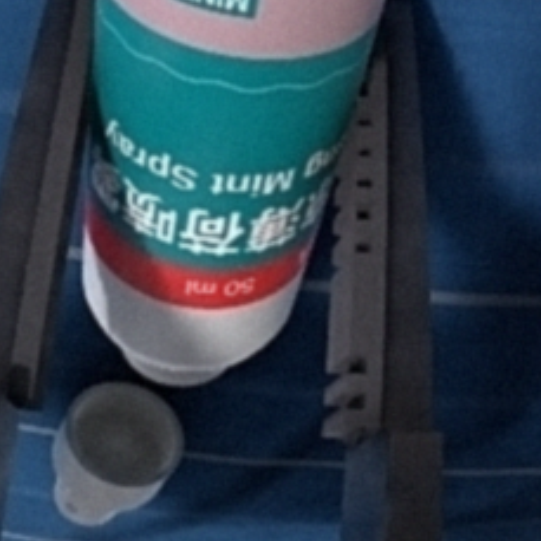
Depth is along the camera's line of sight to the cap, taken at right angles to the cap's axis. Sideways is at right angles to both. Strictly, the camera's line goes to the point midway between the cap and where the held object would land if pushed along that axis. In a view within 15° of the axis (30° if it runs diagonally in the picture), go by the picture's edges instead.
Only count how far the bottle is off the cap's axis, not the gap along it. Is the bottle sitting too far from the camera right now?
Yes
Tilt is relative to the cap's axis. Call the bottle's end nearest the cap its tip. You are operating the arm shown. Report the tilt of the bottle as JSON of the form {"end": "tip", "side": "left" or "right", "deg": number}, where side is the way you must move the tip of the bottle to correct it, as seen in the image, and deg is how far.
{"end": "tip", "side": "left", "deg": 11}
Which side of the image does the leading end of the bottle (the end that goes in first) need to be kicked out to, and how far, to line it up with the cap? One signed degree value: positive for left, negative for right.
11°
